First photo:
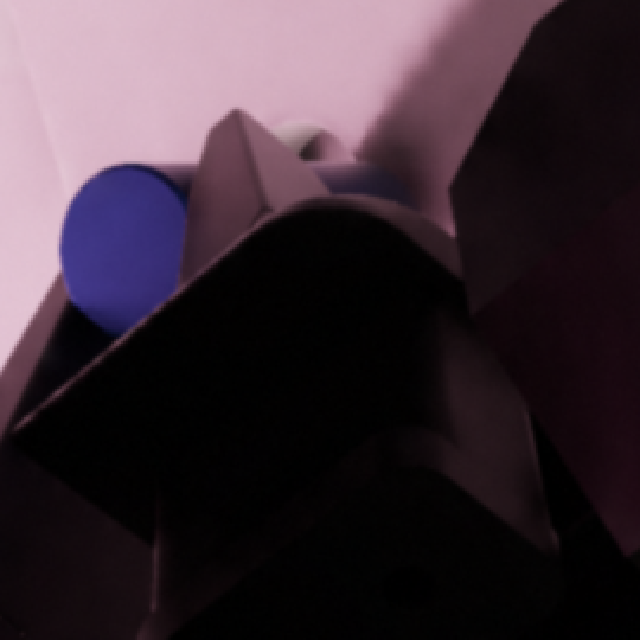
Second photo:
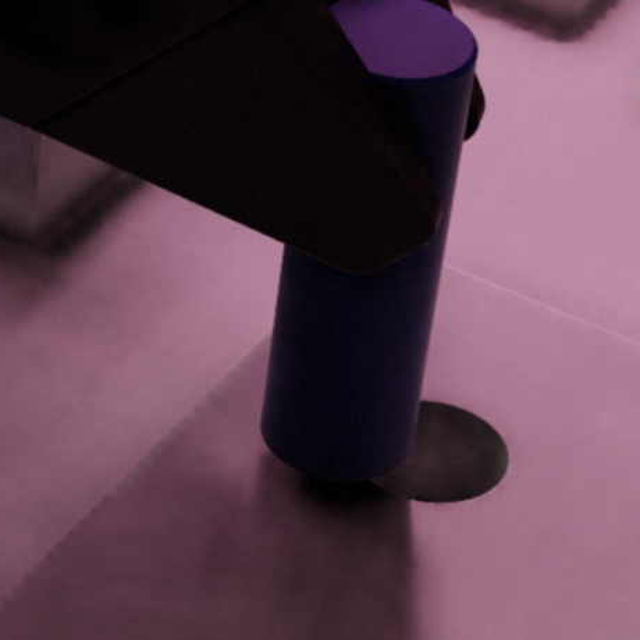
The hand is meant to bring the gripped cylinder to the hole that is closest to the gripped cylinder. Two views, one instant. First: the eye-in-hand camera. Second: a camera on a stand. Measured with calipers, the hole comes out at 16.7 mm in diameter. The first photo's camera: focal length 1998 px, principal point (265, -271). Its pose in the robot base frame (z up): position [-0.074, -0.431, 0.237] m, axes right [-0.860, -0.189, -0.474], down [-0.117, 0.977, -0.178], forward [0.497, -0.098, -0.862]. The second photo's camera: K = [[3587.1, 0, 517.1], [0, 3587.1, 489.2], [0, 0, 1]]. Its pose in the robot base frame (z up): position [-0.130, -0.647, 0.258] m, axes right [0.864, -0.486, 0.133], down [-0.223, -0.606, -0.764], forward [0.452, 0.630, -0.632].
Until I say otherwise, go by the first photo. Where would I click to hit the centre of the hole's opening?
(298, 194)
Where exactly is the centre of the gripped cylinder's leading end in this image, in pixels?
(362, 232)
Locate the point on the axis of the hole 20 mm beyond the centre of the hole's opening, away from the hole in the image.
(215, 198)
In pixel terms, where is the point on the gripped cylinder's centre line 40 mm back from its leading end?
(176, 246)
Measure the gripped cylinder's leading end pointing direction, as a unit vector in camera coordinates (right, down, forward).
[0.49, 0.18, 0.85]
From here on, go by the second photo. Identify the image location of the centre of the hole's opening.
(429, 450)
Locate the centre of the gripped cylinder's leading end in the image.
(336, 435)
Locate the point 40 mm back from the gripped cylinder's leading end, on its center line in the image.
(386, 116)
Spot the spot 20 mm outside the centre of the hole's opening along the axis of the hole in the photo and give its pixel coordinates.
(452, 300)
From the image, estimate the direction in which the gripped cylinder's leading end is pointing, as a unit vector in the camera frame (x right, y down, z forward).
[-0.15, 0.77, 0.62]
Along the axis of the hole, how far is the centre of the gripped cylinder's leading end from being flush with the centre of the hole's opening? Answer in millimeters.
3.6 mm
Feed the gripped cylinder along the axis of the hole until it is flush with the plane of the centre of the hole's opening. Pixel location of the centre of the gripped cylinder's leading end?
(332, 462)
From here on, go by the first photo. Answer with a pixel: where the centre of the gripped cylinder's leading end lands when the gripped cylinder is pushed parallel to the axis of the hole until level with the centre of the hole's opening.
(375, 231)
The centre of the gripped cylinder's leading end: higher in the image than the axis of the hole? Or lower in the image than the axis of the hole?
lower
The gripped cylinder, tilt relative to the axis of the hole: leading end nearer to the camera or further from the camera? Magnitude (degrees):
nearer, 1°
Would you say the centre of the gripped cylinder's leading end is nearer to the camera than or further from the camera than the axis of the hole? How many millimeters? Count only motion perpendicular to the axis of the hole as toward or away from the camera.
nearer, 9.7 mm
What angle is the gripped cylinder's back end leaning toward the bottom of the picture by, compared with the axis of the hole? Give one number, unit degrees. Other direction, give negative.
0
